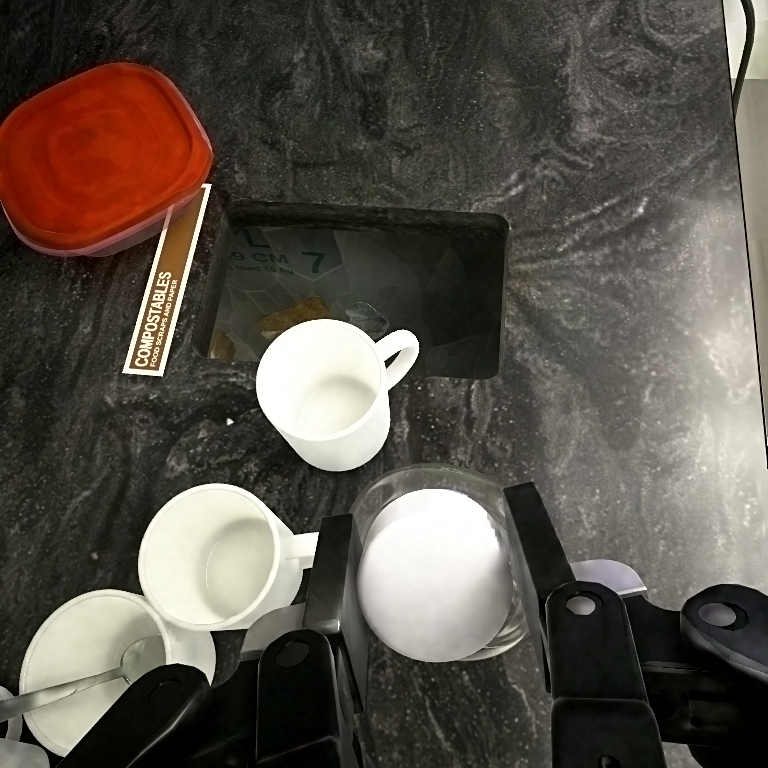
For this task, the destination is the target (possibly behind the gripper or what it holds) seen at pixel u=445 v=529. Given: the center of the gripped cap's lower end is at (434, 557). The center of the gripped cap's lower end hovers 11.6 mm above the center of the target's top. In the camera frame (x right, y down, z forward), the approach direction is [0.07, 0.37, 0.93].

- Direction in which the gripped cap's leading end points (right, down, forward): [0.08, -0.09, 0.99]
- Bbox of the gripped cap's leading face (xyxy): [364, 488, 506, 625]
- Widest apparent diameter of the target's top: 86 px
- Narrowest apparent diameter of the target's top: 83 px
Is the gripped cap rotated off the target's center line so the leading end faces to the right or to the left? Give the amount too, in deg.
1° right
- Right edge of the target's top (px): (488, 529)
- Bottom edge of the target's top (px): (447, 573)
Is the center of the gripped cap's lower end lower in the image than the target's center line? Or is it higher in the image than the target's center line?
Lower
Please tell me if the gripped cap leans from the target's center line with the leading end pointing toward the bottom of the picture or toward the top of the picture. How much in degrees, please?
27° up
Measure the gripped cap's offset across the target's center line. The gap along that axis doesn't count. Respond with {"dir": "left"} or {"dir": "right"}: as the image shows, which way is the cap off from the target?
{"dir": "left"}
